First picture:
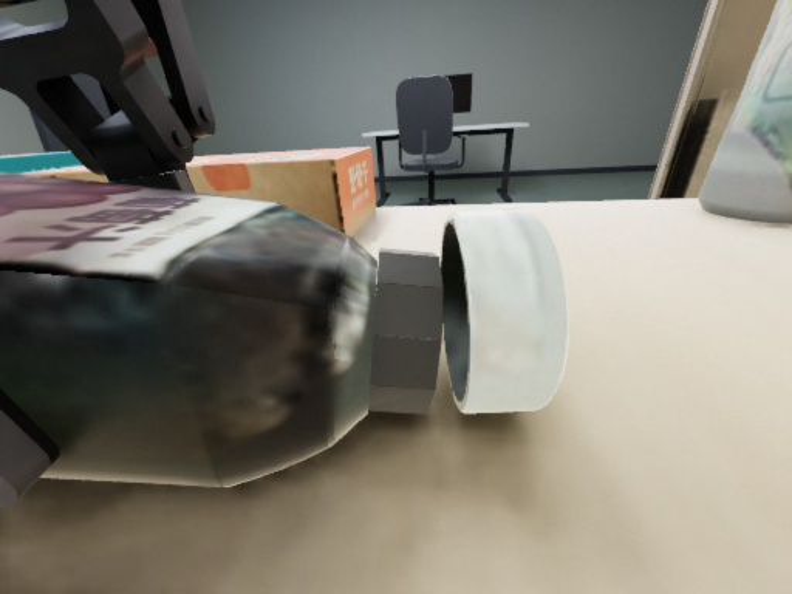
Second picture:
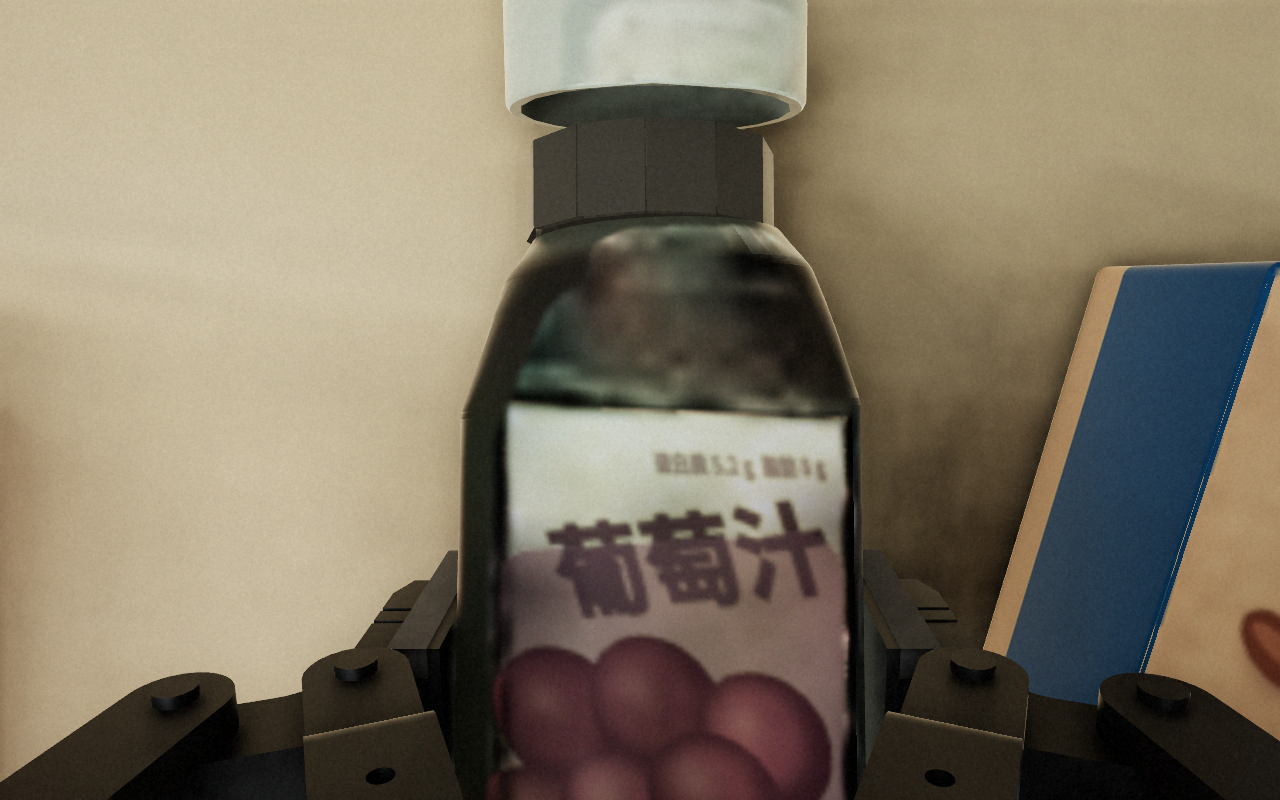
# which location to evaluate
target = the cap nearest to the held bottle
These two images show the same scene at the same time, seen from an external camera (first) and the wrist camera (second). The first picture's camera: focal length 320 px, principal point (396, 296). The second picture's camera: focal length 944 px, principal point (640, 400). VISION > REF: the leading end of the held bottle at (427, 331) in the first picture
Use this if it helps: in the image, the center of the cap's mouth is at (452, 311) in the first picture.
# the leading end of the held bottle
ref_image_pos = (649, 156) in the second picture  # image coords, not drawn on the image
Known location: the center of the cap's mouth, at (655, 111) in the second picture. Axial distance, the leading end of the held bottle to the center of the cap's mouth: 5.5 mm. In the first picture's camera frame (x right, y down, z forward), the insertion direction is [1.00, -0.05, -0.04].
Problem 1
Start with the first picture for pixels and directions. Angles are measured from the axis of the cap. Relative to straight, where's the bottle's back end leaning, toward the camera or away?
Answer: It's leaning toward the camera.
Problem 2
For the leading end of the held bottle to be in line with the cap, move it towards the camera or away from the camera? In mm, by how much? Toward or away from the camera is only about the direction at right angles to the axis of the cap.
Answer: 4.0 mm towards
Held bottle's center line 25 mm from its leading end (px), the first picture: (319, 323)
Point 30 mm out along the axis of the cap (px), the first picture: (318, 316)
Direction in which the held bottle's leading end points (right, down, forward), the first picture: [1.00, 0.08, 0.05]
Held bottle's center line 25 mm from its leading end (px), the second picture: (651, 320)
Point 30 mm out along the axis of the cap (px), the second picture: (653, 319)
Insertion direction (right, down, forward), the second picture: [0.00, -0.99, -0.13]
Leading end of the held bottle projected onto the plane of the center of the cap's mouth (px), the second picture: (649, 118)
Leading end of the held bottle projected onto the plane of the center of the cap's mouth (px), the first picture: (450, 330)
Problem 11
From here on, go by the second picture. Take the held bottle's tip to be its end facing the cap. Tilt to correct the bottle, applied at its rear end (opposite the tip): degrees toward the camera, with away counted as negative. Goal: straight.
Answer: -9.0°
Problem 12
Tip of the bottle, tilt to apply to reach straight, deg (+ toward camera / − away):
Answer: 9.0°
